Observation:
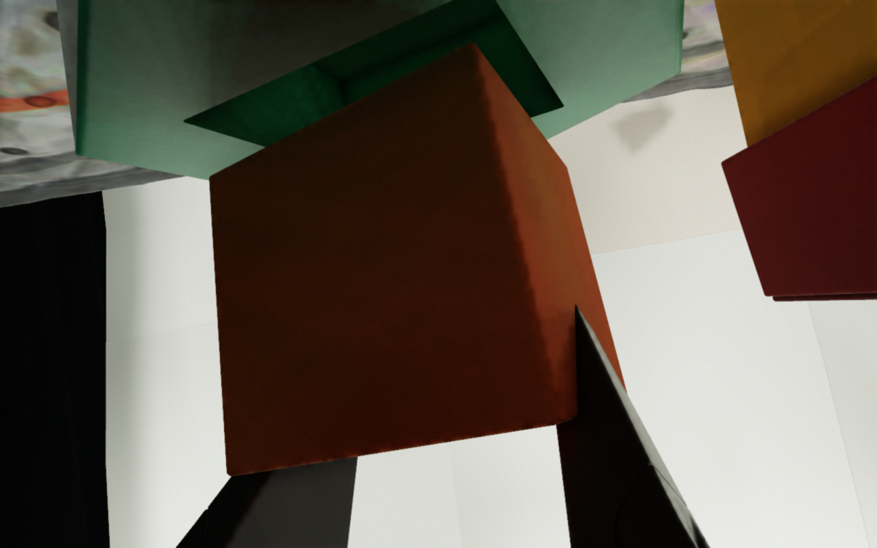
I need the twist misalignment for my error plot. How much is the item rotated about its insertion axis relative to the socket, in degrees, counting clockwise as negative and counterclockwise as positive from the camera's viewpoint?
2°

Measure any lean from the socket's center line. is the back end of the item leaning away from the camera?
no

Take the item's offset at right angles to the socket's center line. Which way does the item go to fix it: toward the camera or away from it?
Toward the camera, 7.3 mm.

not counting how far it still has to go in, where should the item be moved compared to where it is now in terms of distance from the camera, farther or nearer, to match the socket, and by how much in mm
nearer, 7.3 mm
